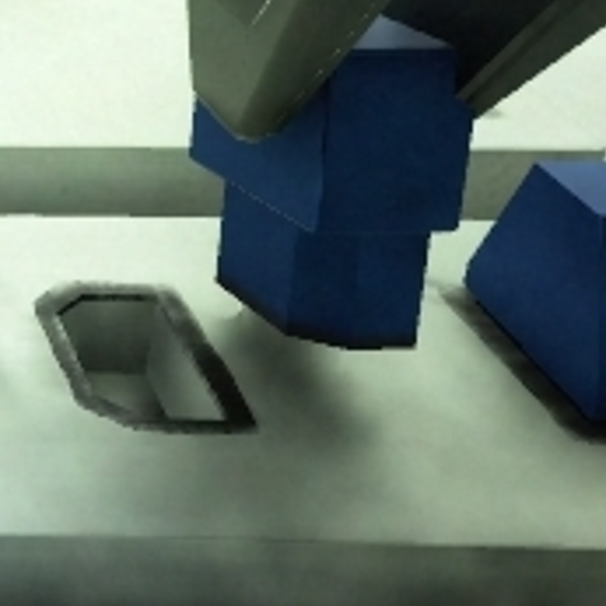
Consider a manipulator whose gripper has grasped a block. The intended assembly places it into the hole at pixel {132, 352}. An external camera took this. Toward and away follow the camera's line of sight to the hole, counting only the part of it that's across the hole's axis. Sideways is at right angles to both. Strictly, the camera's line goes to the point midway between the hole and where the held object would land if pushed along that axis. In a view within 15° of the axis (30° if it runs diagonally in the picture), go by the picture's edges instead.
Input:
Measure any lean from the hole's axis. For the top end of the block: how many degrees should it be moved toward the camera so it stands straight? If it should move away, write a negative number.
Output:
+9°
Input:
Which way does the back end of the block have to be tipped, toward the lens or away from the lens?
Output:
Toward the lens
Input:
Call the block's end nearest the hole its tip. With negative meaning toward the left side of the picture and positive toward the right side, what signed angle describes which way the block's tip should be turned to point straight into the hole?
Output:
-3°
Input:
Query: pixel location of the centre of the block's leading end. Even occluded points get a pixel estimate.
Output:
[299, 306]
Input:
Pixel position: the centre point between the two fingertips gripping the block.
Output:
[321, 120]
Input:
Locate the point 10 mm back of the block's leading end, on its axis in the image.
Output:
[312, 195]
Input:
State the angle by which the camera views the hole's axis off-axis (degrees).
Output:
58 deg
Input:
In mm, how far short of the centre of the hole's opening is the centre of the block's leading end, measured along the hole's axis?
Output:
4.8 mm
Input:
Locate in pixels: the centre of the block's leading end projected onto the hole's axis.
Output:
[138, 305]
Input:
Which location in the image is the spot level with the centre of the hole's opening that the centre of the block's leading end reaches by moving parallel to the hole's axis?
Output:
[290, 353]
